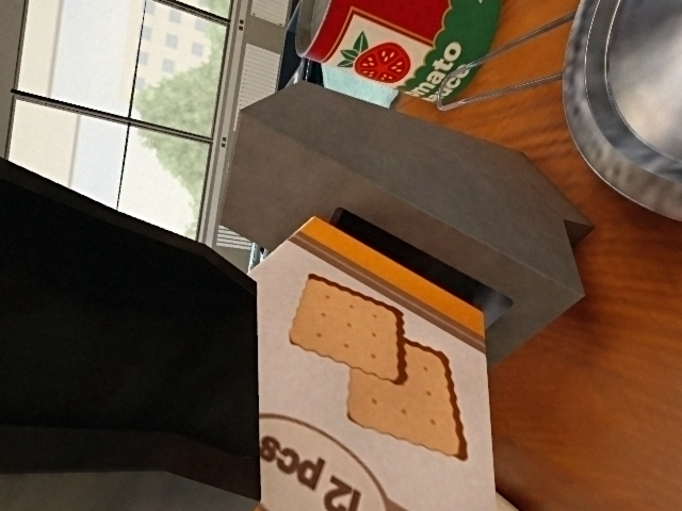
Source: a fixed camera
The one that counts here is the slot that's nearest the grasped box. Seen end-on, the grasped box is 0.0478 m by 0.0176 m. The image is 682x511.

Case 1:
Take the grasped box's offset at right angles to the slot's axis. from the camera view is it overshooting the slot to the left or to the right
to the left

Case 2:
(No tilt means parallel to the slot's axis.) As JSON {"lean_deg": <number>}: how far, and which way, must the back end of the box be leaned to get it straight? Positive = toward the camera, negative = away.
{"lean_deg": -10}

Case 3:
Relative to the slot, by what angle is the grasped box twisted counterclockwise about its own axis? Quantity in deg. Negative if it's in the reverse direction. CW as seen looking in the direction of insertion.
0

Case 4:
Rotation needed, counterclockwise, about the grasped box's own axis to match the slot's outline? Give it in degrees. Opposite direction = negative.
0
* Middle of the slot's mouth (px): (407, 279)
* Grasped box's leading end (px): (382, 286)
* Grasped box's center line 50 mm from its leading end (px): (311, 457)
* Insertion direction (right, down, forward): [0.32, -0.56, 0.77]
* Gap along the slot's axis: 0.0065 m
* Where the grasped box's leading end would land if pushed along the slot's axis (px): (387, 271)
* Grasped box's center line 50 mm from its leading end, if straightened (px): (306, 489)
